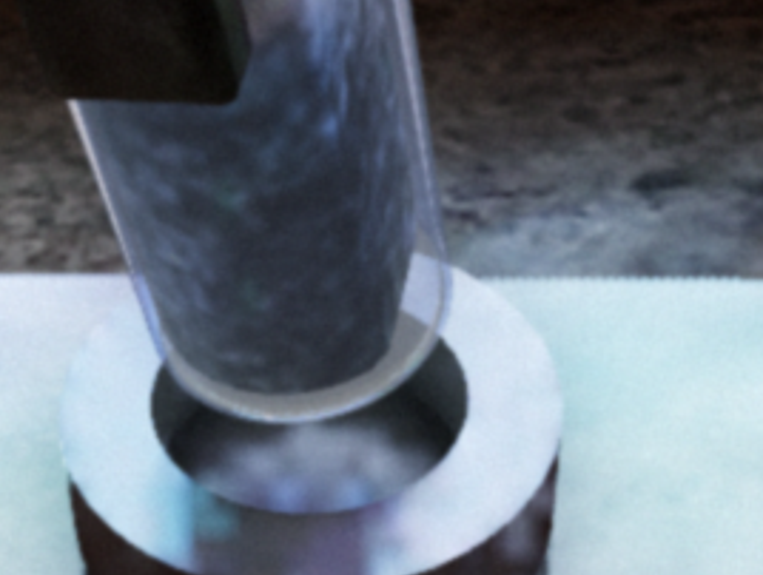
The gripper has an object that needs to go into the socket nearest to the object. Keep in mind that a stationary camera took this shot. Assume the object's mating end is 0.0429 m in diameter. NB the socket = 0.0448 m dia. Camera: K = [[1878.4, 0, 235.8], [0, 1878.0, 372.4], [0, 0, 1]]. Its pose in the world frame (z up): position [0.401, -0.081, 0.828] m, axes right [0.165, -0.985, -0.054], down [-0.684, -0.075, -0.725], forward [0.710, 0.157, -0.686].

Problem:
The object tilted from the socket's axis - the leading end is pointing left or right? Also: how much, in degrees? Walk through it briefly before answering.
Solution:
Leading end at [302, 310]
30 mm back along its center line: [266, 164]
If it were straight, that would be at [296, 138]
The difference has a component of 30.8 px left
At about 7.7 px/mm, that's 30.8 / 7.7 = 4.0 mm
Its back end leans asin(4.0 / 30) = 8° that way, so its leading end points right
Answer: Right, 8°
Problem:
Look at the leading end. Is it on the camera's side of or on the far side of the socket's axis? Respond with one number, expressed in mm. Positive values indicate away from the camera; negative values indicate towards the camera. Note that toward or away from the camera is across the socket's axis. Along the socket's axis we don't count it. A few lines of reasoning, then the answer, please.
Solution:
Leading end at [302, 310], socket at [308, 395]
Gap along the axis ≈ 7.8 mm
Pushed straight in, it lands at [304, 350]
Its miss has a component of 44.5 px away from the camera
Scale that way ≈ 4.82 px/mm
Offset = 44.5 / 4.82 = 9.2 mm
Answer: 9.2
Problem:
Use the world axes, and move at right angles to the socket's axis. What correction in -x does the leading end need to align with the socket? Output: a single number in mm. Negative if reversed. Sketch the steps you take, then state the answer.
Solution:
Move right ≈ 0.3 mm, along [0.17, -0.99, 0.00]
Move away from the camera ≈ -9.2 mm, along [0.99, 0.17, 0.00]
x: 0.3 × 0.17 + -9.2 × 0.99 = -9.1 mm
Answer: 9.1
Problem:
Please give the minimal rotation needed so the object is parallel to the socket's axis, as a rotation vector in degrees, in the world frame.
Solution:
[6, 10, 0]
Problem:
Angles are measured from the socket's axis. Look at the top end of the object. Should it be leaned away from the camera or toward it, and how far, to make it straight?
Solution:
Away from the camera, 9 degrees
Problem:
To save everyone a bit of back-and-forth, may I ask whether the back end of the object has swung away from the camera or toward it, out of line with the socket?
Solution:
Toward
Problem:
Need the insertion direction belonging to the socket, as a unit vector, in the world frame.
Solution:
[0.00, 0.00, -1.00]
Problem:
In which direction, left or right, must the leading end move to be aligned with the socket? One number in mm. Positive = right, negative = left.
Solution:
0.3
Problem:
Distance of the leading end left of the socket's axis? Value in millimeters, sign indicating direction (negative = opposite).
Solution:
0.3
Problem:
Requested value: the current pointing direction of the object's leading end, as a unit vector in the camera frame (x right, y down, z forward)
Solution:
[0.19, 0.60, 0.78]
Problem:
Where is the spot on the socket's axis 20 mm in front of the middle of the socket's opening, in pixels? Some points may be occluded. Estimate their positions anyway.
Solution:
[304, 287]
